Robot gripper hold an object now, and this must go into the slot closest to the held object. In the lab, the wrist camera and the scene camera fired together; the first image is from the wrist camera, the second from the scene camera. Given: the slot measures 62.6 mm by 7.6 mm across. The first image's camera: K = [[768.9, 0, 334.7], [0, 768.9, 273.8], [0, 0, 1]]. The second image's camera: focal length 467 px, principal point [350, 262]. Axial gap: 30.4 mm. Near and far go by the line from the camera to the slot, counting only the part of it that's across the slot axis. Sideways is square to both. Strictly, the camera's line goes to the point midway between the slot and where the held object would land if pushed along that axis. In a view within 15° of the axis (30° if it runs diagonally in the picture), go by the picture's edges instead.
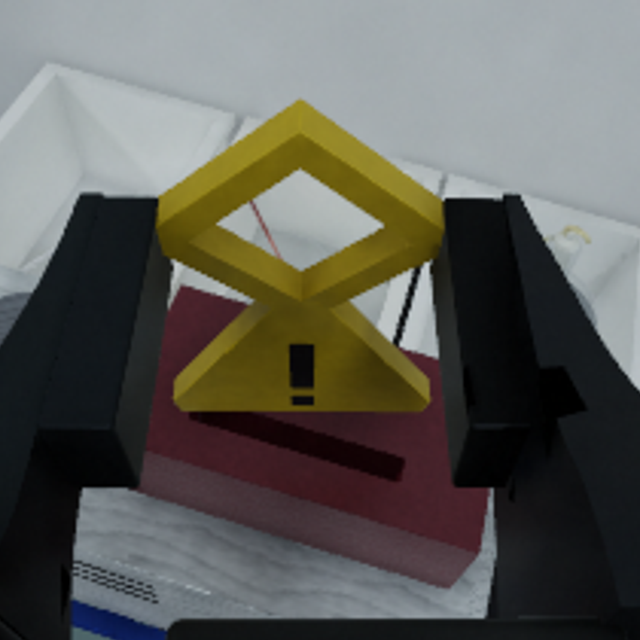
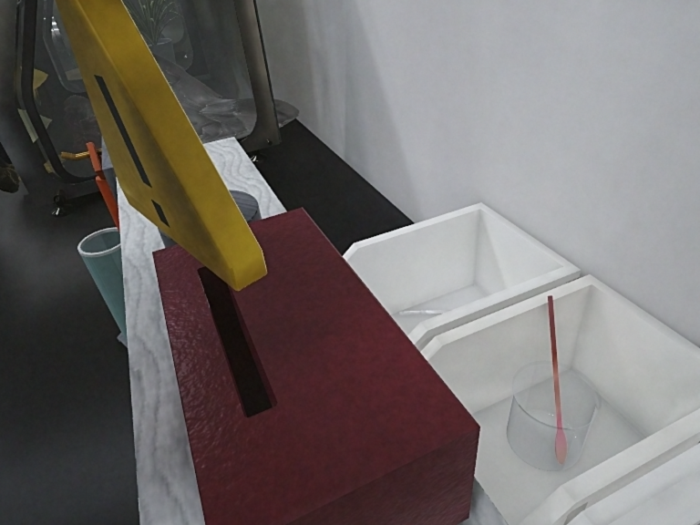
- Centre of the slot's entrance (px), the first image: [296, 438]
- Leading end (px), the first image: [302, 399]
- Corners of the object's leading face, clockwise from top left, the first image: [182, 386], [422, 387], [424, 412], [179, 412]
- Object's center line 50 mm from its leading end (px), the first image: [301, 294]
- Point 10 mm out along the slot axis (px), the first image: [298, 423]
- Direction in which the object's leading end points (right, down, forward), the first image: [-0.03, 0.55, 0.84]
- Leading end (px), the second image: [187, 234]
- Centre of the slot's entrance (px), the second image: [230, 324]
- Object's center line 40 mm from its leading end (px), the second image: [106, 47]
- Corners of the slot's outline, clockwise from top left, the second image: [196, 269], [220, 261], [278, 404], [245, 418]
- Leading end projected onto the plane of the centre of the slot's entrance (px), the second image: [220, 329]
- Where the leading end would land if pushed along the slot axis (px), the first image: [296, 448]

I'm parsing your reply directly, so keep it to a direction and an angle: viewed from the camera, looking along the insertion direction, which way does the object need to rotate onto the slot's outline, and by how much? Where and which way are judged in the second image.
clockwise 16°

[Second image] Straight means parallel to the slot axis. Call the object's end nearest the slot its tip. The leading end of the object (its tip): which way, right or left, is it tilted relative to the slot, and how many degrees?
Right, 3°

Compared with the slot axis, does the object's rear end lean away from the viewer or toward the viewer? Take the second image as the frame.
Away

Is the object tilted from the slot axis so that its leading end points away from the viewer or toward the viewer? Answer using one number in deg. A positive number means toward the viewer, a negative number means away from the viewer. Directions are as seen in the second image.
3

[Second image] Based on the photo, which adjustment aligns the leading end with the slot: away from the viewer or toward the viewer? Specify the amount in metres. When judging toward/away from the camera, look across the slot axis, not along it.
Away, 0.0007 m

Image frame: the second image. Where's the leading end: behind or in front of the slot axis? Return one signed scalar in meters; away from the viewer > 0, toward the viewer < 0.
-0.0007

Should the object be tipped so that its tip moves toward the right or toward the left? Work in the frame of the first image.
Its tip should move toward the left.
